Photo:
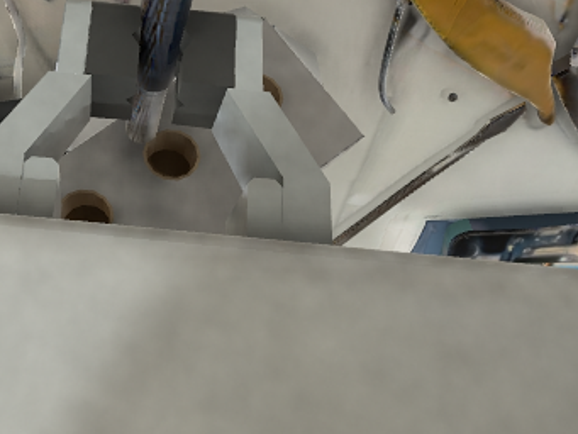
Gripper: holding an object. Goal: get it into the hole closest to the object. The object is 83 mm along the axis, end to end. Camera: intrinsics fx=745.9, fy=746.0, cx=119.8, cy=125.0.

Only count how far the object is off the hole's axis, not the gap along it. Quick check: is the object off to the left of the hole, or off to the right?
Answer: It's off to the left.
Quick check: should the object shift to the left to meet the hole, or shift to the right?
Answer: It should shift to the right.
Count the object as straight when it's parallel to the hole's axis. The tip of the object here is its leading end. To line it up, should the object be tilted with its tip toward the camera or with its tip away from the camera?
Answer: Tilt it 8° with its tip away from the camera.
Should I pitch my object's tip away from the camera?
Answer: Yes.
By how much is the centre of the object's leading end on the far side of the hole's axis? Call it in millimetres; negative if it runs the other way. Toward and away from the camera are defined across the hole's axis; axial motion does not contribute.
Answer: 2.9
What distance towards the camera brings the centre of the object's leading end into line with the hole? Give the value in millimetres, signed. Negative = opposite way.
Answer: 2.9
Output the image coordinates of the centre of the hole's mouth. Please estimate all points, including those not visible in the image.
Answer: (171, 154)
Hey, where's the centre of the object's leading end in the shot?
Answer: (140, 131)
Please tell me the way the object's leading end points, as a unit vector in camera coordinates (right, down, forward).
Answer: [-0.03, 0.42, 0.91]
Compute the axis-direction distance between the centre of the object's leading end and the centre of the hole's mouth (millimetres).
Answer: 5.2
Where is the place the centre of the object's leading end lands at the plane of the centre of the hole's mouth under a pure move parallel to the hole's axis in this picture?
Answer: (140, 137)
